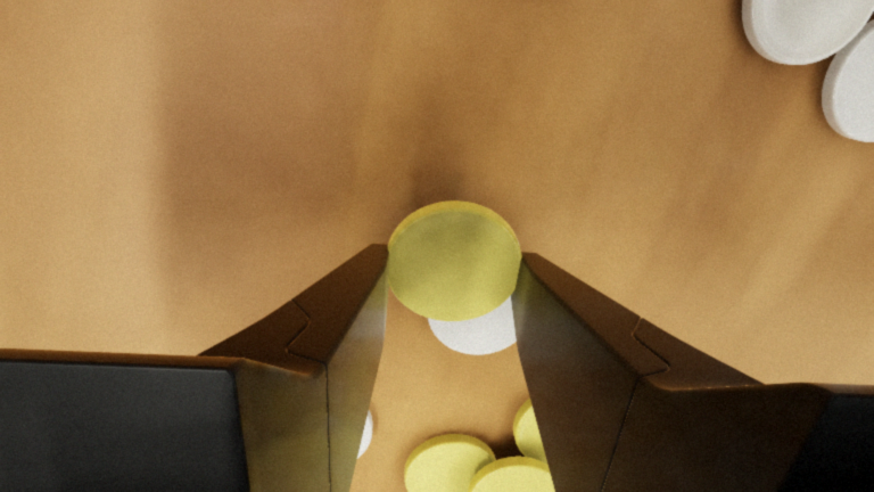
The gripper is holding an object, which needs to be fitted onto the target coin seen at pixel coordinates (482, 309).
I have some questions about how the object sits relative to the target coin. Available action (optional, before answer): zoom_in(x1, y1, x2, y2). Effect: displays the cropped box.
zoom_in(240, 20, 660, 440)
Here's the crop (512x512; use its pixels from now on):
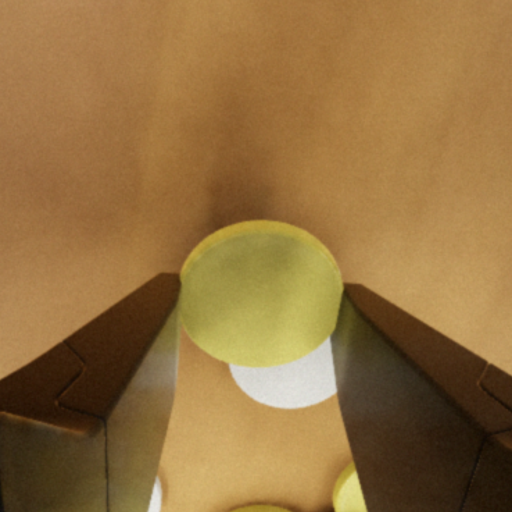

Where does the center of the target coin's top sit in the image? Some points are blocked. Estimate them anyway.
(295, 353)

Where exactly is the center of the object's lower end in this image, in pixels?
(259, 292)

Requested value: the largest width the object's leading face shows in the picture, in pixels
163 px

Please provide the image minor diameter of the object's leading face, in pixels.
136 px

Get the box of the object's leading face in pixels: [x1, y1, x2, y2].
[177, 219, 341, 355]

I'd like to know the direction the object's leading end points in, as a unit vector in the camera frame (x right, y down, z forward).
[-0.01, -0.53, 0.85]

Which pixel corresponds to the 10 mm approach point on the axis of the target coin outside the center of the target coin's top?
(303, 379)

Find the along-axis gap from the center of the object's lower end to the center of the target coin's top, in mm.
14.3 mm

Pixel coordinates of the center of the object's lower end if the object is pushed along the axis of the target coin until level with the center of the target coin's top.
(251, 260)

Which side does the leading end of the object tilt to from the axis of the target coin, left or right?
right

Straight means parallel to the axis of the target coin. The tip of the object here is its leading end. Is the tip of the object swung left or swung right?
It's swung right.

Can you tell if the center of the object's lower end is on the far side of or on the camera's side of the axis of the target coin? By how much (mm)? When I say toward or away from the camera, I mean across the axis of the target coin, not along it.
camera's side, 23.0 mm

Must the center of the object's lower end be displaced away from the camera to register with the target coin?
yes

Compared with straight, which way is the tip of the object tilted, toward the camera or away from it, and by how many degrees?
Toward the camera, 7°
